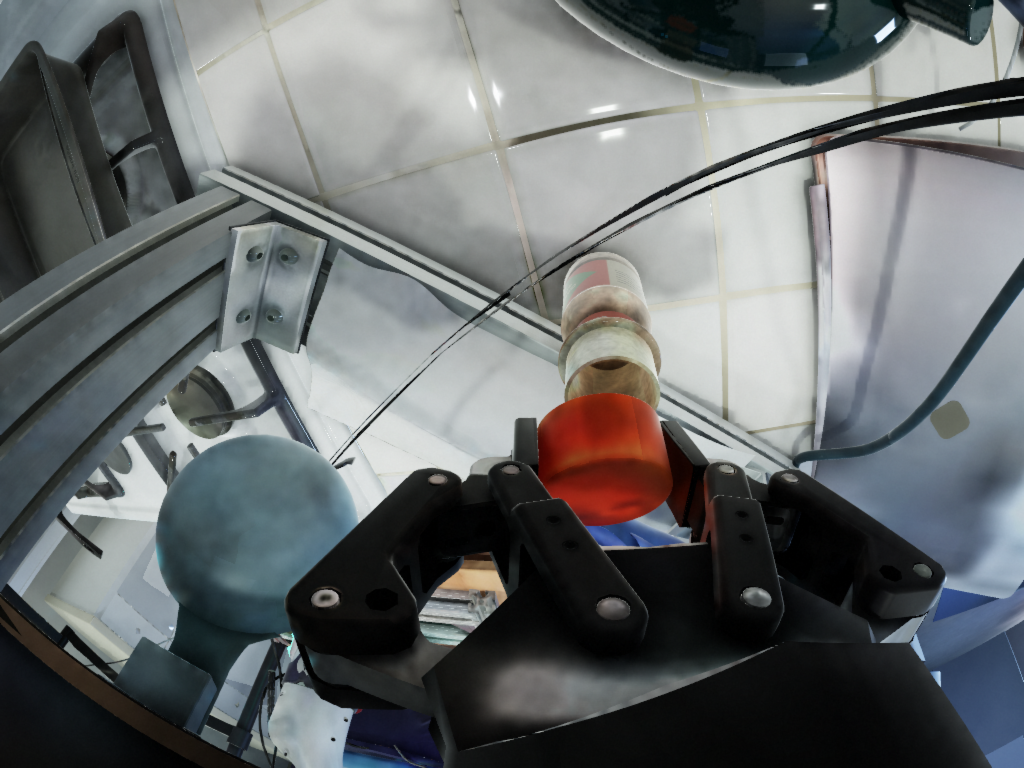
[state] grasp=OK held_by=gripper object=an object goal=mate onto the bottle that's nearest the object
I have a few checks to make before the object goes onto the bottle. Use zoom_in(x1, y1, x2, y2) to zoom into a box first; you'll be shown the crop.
zoom_in(470, 310, 770, 610)
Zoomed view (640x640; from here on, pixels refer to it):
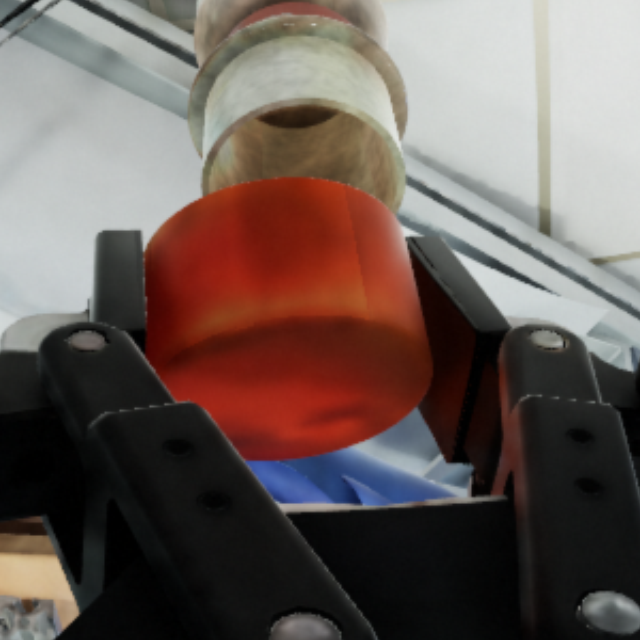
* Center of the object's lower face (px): (273, 264)
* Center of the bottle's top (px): (304, 186)
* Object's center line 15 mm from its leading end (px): (283, 344)
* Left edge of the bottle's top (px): (200, 192)
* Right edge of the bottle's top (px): (406, 180)
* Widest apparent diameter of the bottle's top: 205 px
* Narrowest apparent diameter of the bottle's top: 167 px
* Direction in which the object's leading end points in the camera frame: [0.01, -0.73, 0.68]
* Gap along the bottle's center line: 27 mm
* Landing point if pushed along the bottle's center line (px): (270, 167)
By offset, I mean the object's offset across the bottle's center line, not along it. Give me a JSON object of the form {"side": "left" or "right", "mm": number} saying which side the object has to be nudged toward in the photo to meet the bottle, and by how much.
{"side": "right", "mm": 6}
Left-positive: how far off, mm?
6 mm
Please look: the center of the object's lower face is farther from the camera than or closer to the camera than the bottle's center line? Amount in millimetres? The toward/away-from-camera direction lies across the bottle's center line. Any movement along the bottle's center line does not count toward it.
5 mm closer
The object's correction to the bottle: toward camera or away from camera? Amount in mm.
Away from camera, 5 mm.
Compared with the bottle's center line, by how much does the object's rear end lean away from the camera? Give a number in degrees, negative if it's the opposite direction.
13
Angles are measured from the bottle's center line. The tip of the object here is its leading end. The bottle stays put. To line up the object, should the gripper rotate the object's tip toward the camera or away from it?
Rotate the tip 13° away from the camera.
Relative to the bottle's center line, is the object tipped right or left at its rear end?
Right
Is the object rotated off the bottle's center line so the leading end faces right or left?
Left
